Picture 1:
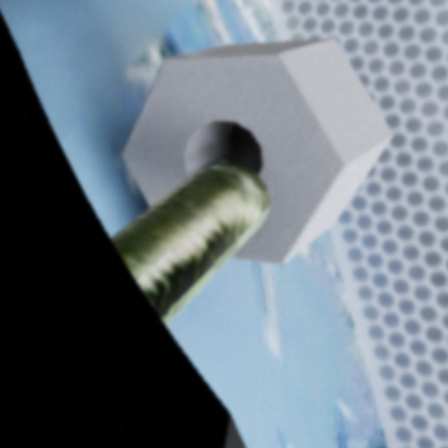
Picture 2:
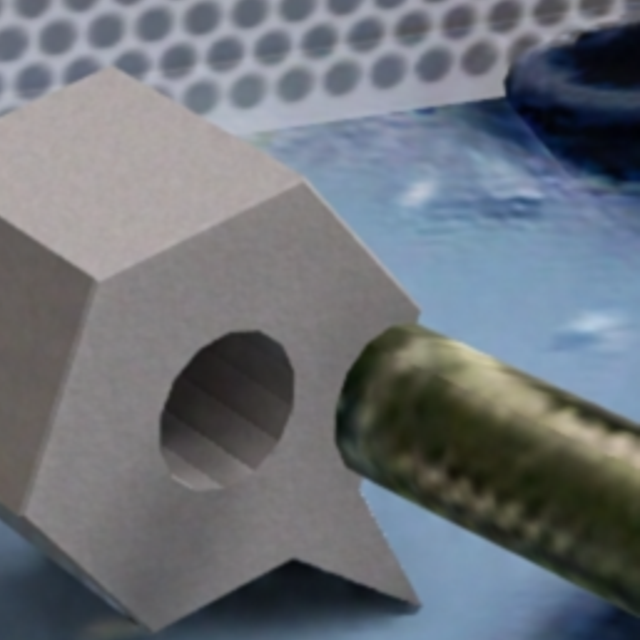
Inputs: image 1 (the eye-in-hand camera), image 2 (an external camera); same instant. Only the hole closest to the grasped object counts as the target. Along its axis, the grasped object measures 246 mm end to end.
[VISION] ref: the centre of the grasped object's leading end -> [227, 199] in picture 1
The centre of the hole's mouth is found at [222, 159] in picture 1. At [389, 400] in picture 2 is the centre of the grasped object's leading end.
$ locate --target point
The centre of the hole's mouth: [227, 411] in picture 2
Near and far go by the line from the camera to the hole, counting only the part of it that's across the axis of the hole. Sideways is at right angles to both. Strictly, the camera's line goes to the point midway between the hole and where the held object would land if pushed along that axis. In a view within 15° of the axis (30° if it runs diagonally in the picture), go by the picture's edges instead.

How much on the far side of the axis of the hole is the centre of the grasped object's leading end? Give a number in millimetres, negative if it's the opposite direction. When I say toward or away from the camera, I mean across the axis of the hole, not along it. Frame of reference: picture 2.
0.7

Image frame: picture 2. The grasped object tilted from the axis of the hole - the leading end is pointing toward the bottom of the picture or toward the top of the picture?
down

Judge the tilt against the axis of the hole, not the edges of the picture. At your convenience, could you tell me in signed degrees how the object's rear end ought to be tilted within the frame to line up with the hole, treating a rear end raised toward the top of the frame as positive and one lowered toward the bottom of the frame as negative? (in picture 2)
-5°

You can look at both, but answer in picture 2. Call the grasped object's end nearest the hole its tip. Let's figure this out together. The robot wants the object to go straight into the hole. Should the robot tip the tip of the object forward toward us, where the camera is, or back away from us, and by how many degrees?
Back away from us, 3 degrees.

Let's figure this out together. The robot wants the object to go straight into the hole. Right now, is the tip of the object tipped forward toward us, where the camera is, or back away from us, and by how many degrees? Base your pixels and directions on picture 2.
Forward toward us, 3 degrees.
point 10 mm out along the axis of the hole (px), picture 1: [208, 166]
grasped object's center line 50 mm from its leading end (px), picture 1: [157, 263]
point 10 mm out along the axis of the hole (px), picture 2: [265, 436]
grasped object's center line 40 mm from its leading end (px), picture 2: [584, 493]
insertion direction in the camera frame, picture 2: [-0.52, -0.39, 0.76]
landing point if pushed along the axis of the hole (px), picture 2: [282, 333]
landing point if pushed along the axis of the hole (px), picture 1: [262, 179]

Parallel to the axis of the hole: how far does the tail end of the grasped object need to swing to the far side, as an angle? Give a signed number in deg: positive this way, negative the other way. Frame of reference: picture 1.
1

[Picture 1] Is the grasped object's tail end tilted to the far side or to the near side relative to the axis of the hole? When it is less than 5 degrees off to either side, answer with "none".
none
